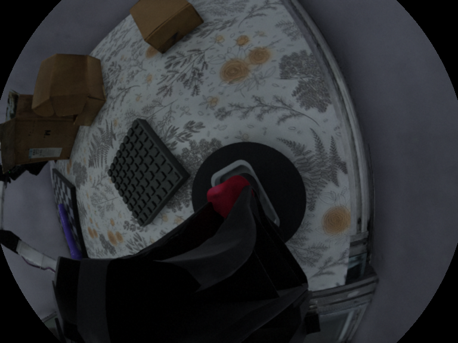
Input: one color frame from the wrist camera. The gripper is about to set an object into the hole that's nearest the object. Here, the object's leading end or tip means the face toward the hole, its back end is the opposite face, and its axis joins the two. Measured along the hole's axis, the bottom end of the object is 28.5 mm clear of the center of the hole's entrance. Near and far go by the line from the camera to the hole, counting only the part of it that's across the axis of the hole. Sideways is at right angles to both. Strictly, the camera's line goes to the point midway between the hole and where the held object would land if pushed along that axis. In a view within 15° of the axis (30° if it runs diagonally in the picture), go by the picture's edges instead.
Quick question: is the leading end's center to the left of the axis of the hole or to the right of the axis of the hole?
Right
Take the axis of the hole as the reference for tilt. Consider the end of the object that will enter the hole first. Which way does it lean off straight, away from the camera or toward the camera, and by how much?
Away from the camera, 5°
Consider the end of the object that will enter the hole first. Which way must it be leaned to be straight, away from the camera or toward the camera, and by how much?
Toward the camera, 5°
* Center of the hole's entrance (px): (245,203)
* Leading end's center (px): (249,217)
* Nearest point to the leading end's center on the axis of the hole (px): (238,212)
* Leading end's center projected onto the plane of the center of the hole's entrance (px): (253,207)
